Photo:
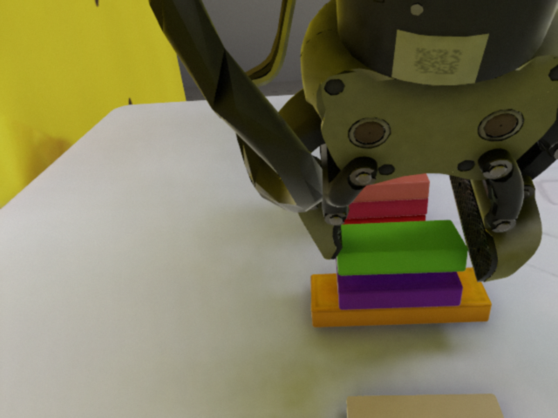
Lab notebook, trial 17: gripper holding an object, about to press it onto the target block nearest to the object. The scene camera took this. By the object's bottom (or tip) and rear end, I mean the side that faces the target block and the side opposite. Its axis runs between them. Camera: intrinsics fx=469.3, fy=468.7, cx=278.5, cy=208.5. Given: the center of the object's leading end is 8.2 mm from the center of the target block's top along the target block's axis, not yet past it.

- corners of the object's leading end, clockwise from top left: (334, 245), (449, 240), (466, 272), (338, 276)
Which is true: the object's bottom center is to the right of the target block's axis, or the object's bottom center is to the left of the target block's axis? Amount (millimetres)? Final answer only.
0 mm
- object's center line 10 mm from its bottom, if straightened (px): (397, 241)
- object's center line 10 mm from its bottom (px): (396, 240)
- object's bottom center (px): (396, 257)
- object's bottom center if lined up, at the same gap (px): (396, 257)
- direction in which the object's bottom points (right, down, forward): [0.08, 0.90, 0.44]
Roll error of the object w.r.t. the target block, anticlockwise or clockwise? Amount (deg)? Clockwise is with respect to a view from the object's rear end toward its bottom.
0°
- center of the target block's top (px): (395, 270)
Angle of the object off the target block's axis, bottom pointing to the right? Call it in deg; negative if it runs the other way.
1
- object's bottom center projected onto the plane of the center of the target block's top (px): (395, 270)
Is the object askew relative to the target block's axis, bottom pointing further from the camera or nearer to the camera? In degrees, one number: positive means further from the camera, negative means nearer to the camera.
-6
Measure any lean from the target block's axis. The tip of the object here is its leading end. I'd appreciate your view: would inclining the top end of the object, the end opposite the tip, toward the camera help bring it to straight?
Yes
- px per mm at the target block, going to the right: 2.0
